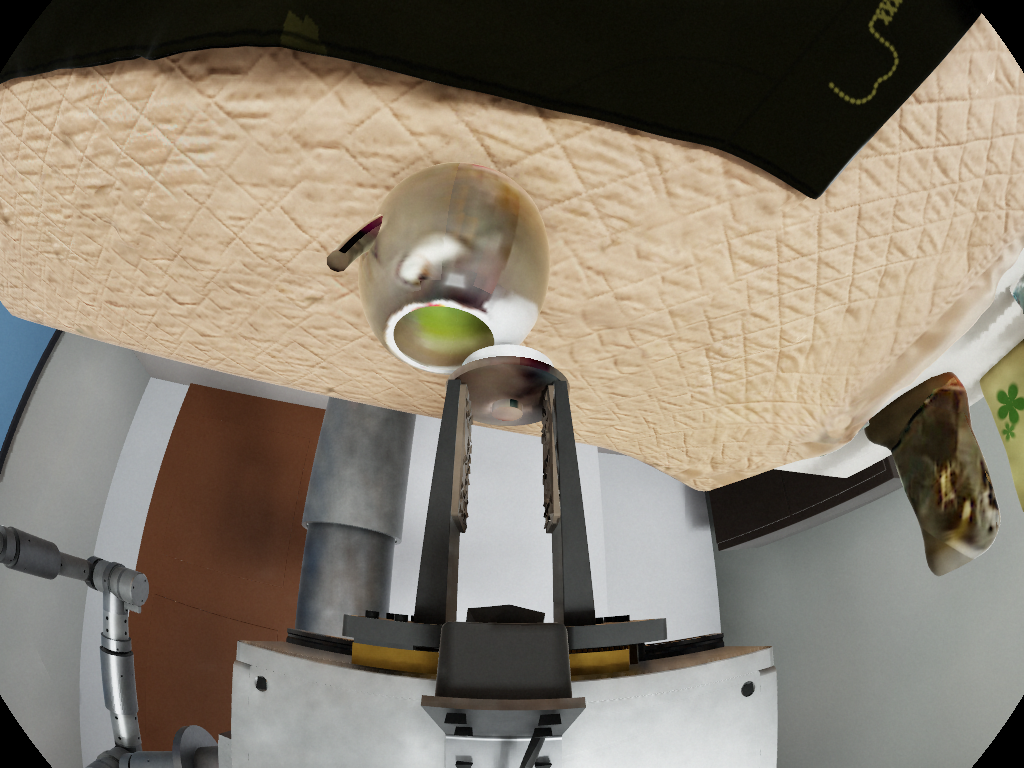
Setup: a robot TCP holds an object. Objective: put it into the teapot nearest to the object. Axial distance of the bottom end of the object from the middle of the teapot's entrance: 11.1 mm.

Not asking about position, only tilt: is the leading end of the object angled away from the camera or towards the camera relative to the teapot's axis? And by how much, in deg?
Towards, 0.4°

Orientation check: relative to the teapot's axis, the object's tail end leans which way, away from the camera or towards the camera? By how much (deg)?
Away, 0.4°

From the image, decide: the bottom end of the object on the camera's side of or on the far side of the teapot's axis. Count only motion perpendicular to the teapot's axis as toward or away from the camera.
Far side
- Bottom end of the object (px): (507, 373)
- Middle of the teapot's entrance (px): (443, 341)
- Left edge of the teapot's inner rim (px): (393, 337)
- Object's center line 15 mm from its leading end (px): (507, 407)
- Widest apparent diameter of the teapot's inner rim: 101 px
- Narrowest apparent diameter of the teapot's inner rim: 63 px
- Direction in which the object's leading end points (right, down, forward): [0.01, -0.85, 0.53]
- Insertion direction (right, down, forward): [0.01, -0.84, 0.54]
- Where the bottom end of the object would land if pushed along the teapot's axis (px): (508, 349)
